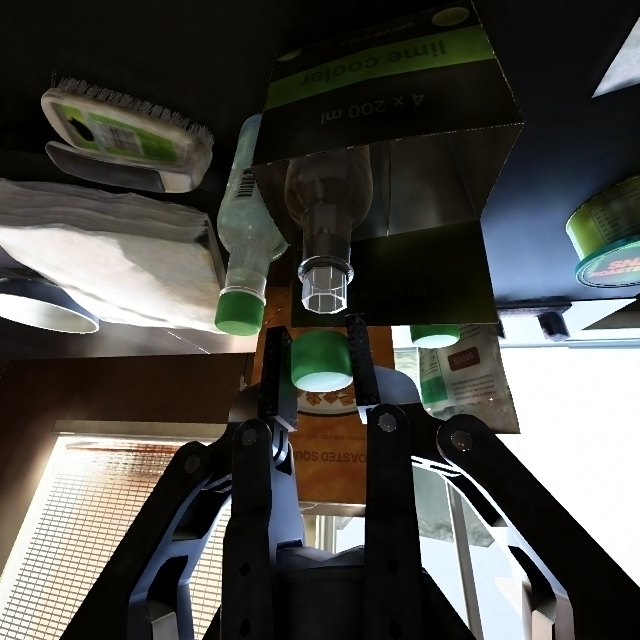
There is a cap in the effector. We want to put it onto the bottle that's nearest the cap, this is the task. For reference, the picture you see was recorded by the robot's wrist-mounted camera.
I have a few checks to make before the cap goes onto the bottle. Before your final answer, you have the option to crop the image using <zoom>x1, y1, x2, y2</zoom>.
<zoom>230, 280, 380, 430</zoom>
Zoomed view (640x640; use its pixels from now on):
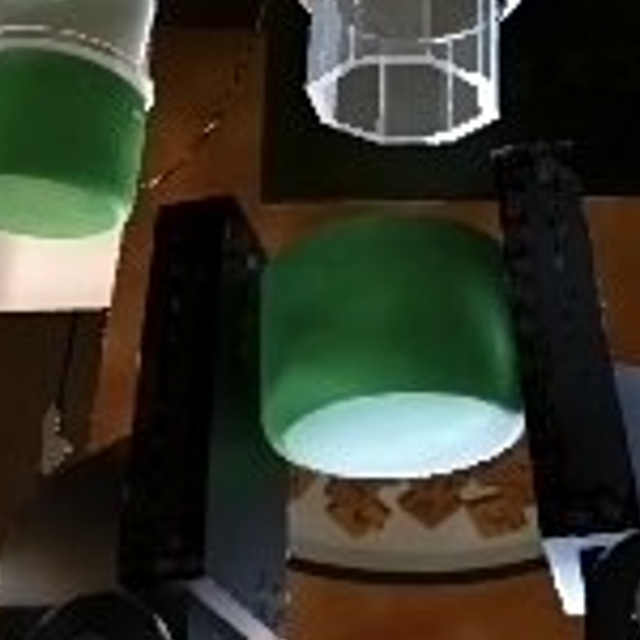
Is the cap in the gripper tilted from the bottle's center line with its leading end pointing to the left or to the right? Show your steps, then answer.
Leading end at [388, 278]
10 mm back along its center line: [393, 369]
If it were straight, that would be at [384, 375]
The difference has a component of 9.2 px to the right
At about 10.21 px/mm, that's 9.2 / 10.21 = 0.9 mm
Its back end leans asin(0.9 / 10) = 5° that way, so its leading end points to the left
So: left
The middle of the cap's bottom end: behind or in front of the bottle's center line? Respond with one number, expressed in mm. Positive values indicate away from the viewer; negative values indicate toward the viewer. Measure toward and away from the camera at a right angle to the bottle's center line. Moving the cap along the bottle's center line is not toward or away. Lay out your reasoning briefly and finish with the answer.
Leading end at [388, 278], bottle at [402, 103]
Gap along the axis ≈ 18.1 mm
Pushed straight on, it lands at [393, 121]
Its miss has a component of 18.6 px away from the viewer
Scale that way ≈ 4.32 px/mm
Offset = 18.6 / 4.32 = 4.3 mm
So: 4.3
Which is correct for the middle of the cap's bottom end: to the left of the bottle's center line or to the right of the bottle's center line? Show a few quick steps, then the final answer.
Leading end at [388, 278], bottle at [402, 103]
Gap along the axis ≈ 18.1 mm
Pushed straight on, it lands at [393, 121]
Its miss has a component of 8.4 px to the left
Scale that way ≈ 9.32 px/mm
Offset = 8.4 / 9.32 = 0.9 mm
So: left
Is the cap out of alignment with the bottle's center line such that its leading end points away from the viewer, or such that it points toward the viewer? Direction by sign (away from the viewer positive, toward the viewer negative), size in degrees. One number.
10
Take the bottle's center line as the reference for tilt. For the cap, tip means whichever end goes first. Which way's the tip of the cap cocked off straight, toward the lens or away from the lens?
Away
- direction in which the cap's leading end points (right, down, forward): [-0.05, -0.83, 0.56]
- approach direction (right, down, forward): [0.04, -0.91, 0.42]
